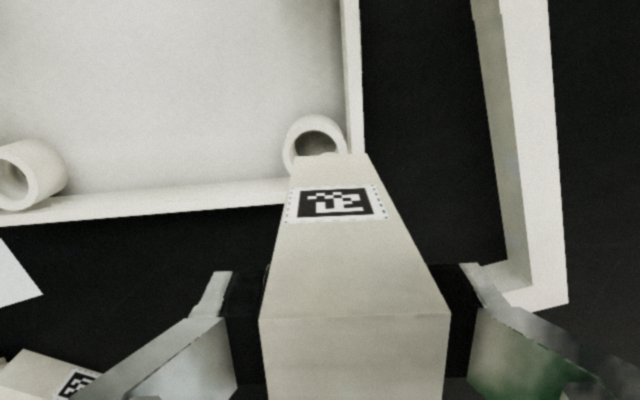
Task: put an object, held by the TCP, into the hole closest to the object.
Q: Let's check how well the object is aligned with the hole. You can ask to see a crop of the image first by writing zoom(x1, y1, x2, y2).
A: zoom(260, 110, 400, 250)
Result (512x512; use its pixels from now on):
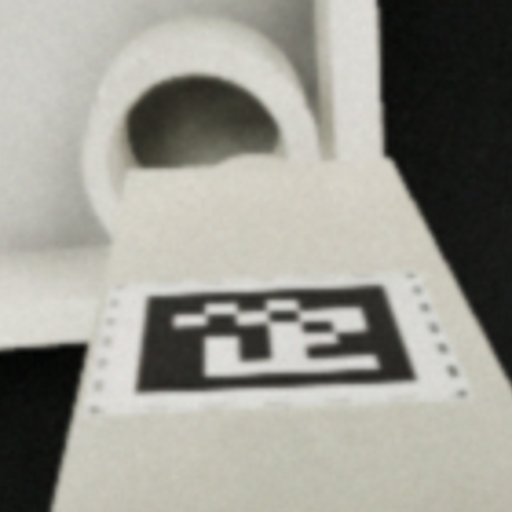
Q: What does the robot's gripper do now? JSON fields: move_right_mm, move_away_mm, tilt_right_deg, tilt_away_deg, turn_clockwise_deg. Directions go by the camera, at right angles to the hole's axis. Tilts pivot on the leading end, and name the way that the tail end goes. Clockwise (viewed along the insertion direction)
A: {"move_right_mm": -7.5, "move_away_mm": -7.9, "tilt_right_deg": 0, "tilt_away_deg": 0, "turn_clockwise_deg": 0}
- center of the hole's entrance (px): (197, 163)
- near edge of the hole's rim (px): (192, 74)
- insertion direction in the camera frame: [-0.01, -0.37, 0.93]
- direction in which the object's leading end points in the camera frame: [-0.01, -0.37, 0.93]
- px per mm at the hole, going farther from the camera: 7.1
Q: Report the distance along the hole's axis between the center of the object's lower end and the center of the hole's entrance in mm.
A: Can't tell exactly when looking along the axis: about 0 to 8 mm. A side view would help.
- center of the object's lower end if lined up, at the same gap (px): (197, 170)
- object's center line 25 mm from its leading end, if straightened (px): (263, 286)
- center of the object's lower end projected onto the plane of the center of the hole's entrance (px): (254, 215)
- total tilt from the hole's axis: 0°
